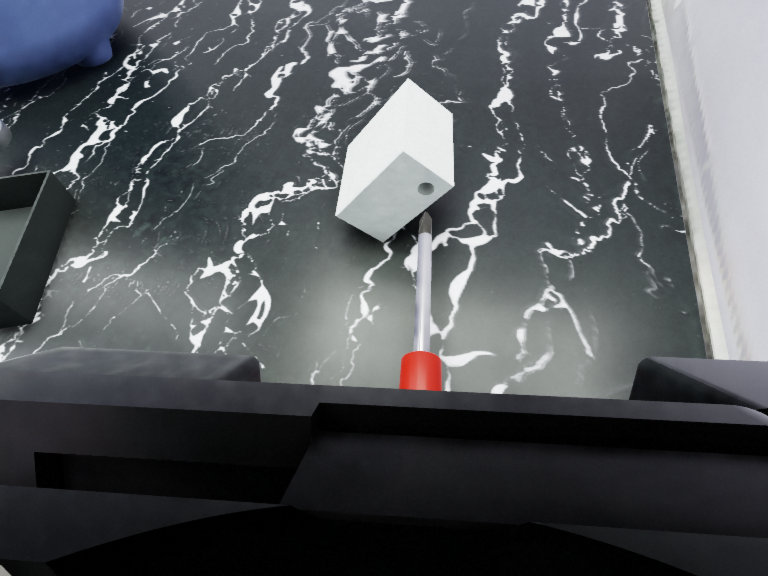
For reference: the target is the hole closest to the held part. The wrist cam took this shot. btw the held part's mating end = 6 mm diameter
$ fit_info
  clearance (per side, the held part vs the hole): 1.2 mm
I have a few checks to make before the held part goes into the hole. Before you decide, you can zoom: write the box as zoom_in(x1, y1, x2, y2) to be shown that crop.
zoom_in(370, 150, 480, 260)
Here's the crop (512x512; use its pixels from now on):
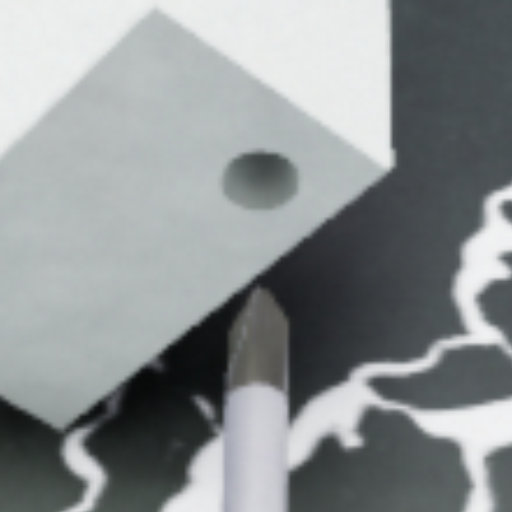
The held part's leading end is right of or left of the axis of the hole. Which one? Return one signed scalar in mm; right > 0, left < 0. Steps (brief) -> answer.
Leading end at [260, 291], hole at [260, 181]
Gap along the axis ≈ 18.7 mm
Pushed straight in, it lands at [263, 162]
Its miss has a component of 2.6 px right
Scale that way ≈ 9.45 px/mm
Offset = 2.6 / 9.45 = 0.3 mm
=> 0.3
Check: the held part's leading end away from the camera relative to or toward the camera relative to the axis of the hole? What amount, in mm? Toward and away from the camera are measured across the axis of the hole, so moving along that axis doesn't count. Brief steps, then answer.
Leading end at [260, 291], hole at [260, 181]
Gap along the axis ≈ 18.7 mm
Pushed straight in, it lands at [263, 162]
Its miss has a component of 18.7 px toward the camera
Scale that way ≈ 7.13 px/mm
Offset = 18.7 / 7.13 = 2.6 mm
=> 2.6 mm toward
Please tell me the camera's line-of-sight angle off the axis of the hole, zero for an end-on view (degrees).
43
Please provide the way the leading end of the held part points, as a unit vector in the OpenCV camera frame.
[0.08, -0.79, 0.61]
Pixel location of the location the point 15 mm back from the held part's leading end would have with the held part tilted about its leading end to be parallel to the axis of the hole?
[257, 403]
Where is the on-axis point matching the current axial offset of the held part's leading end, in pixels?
[257, 309]
